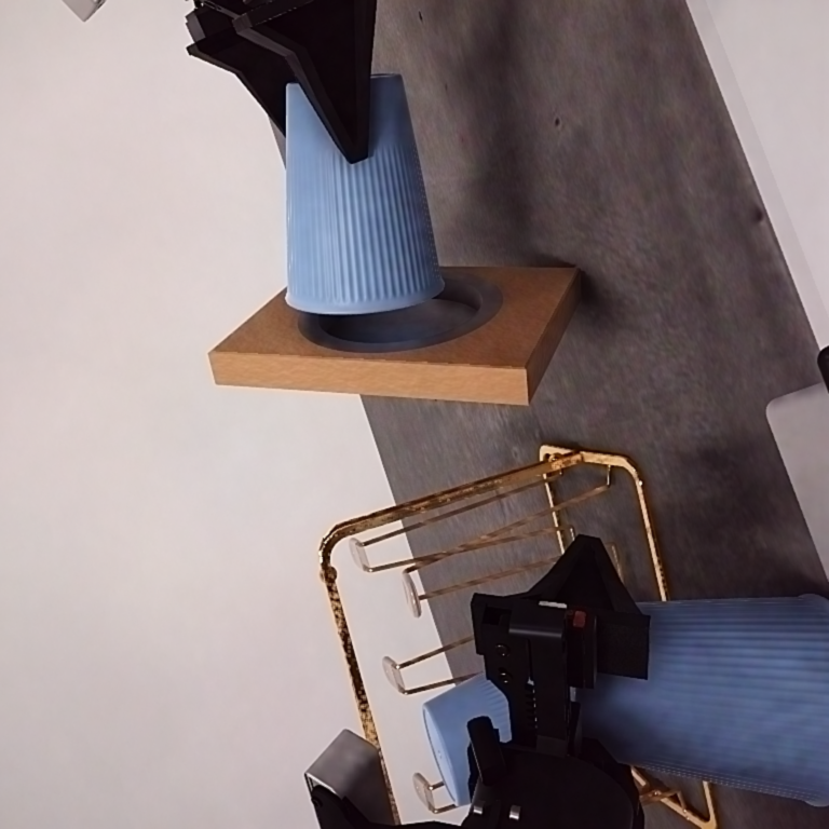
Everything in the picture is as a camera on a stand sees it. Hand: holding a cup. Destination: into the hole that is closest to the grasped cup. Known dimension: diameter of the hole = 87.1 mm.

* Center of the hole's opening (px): (399, 307)
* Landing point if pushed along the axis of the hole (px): (367, 306)
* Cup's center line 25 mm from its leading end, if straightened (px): (358, 247)
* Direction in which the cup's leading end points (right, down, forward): [0.07, 0.92, 0.38]
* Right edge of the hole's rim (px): (481, 295)
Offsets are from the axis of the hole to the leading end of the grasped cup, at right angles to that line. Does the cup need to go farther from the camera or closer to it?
Closer to the camera, by 8.0 mm.
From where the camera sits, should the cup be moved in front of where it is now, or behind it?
in front
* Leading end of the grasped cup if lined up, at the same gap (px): (397, 293)
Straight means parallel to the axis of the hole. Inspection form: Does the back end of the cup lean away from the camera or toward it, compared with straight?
The back end leans 6.3° away from the camera.
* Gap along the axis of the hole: 8.1 mm
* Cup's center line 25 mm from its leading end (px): (360, 245)
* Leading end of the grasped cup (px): (365, 292)
